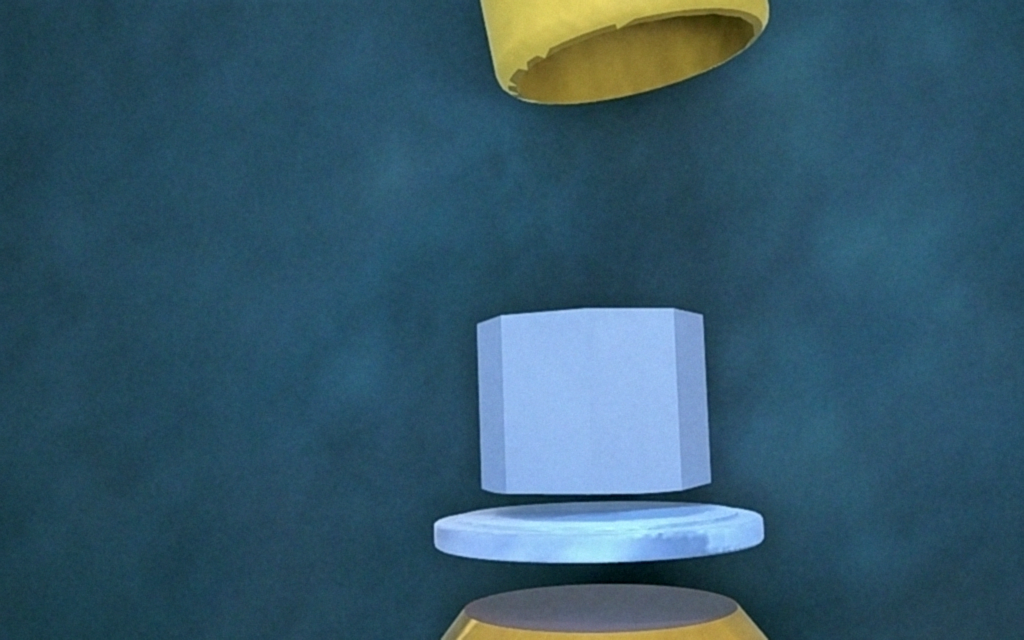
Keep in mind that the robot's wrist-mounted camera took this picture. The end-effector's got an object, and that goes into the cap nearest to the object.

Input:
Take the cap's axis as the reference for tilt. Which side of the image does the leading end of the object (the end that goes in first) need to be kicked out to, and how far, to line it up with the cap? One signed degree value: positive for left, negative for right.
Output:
10°
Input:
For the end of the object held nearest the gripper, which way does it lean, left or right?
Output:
left
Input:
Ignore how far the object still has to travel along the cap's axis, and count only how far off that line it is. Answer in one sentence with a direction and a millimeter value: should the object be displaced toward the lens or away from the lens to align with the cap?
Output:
It should be displaced 2 mm toward the lens.
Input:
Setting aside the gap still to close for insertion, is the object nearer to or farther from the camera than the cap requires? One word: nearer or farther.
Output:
farther
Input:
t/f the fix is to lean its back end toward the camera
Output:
false
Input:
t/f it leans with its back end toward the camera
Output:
true
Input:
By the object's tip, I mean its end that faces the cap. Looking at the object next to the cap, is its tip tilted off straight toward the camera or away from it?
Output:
Its tip is tilted off away from the camera.
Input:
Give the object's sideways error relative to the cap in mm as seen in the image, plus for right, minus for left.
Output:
-10 mm
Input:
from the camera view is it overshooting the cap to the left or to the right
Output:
to the left
